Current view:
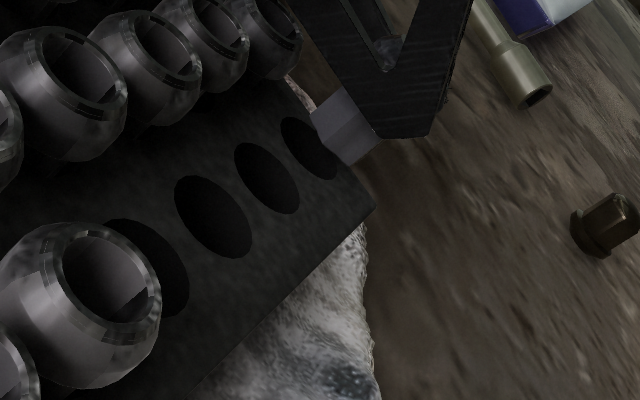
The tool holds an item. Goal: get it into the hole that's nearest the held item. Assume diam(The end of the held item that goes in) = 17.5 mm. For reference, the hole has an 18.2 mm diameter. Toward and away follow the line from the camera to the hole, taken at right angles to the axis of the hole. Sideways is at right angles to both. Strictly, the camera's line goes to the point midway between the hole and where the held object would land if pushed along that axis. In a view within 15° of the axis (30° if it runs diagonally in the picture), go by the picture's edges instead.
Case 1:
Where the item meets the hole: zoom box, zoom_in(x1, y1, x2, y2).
zoom_in(270, 80, 390, 200)
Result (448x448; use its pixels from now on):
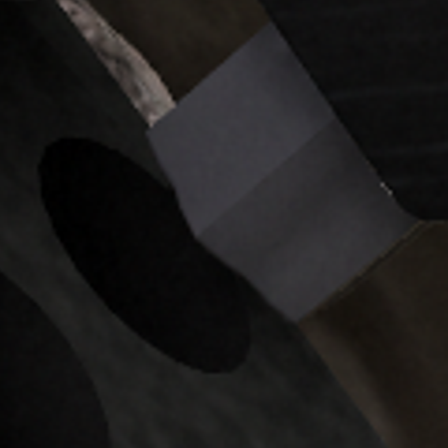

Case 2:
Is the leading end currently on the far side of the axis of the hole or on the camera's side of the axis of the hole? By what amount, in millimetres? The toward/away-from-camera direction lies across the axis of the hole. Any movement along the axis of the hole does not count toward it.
far side, 2 mm

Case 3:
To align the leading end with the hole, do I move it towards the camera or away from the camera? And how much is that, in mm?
towards, 2 mm

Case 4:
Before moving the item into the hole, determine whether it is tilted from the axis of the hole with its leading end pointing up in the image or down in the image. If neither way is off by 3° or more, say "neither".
neither

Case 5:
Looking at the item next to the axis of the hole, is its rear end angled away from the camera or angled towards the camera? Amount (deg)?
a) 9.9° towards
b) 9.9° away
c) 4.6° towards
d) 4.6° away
d

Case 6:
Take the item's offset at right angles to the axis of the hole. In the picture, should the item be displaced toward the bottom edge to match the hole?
No

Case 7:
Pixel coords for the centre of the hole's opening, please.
(145,255)

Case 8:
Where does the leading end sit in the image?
(239,221)

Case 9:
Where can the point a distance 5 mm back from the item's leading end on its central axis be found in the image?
(296,172)

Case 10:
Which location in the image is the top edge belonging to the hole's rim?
(51,142)

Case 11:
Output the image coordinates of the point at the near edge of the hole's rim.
(94,297)

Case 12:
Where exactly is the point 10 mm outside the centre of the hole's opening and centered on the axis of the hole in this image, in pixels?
(257,161)

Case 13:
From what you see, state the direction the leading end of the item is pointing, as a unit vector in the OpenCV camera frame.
[-0.71, 0.58, 0.39]

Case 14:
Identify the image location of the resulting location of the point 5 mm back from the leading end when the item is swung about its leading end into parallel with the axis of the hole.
(295,174)

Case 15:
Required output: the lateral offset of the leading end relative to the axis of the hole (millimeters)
3 mm
